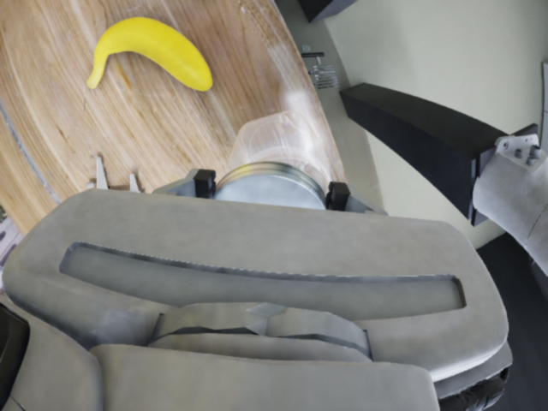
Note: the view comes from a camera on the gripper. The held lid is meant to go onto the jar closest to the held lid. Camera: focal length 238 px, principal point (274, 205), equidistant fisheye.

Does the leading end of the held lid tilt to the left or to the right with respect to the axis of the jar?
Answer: Right
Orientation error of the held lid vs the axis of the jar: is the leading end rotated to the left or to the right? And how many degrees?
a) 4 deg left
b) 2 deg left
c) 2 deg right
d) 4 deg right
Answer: d
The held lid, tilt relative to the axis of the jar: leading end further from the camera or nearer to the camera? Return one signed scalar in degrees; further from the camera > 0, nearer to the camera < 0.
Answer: -5
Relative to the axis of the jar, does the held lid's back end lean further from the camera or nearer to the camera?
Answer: Further
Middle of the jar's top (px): (284, 203)
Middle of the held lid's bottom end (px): (268, 213)
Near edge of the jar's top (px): (282, 156)
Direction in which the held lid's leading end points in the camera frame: [0.04, -0.62, 0.79]
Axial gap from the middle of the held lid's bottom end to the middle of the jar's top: 13.3 mm
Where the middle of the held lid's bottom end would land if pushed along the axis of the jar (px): (268, 203)
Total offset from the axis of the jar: 12.3 mm
